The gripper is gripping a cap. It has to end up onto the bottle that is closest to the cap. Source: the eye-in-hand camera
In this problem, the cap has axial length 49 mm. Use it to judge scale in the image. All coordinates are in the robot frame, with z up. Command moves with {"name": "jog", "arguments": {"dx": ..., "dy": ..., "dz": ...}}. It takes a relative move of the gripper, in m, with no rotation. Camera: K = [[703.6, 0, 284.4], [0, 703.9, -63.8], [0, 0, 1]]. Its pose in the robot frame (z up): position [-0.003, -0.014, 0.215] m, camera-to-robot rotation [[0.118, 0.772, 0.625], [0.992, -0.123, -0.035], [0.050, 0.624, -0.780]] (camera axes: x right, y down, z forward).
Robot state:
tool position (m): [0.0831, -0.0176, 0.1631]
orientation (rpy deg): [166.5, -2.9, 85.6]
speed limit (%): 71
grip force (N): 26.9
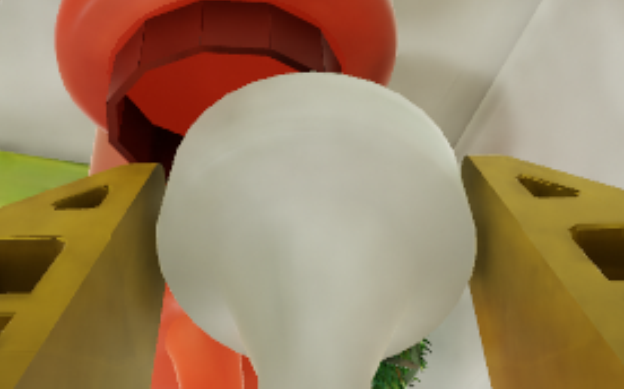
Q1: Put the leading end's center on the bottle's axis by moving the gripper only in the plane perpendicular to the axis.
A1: {"name": "jog", "arguments": {"dx": -0.0067, "dy": -0.0114, "dz": 0.0000}}
